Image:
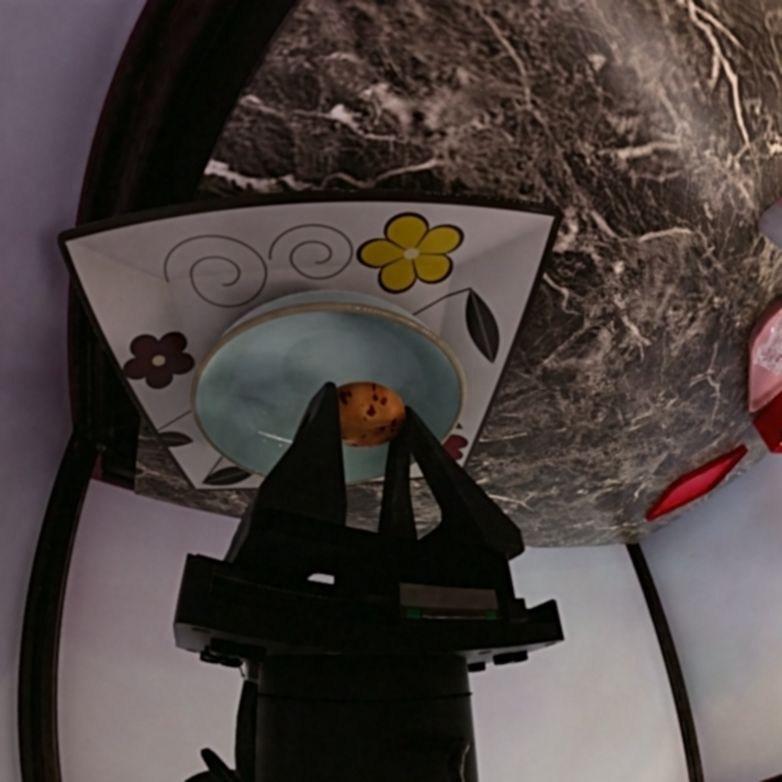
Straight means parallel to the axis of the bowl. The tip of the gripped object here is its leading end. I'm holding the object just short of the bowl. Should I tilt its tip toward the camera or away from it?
Toward the camera.
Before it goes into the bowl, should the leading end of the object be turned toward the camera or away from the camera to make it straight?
toward
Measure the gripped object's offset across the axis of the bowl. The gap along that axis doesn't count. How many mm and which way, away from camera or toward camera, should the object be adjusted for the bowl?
8.6 mm away from the camera.
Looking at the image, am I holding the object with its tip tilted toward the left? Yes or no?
No
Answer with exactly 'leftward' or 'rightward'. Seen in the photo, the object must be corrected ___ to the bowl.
leftward
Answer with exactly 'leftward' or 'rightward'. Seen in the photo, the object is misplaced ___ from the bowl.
rightward
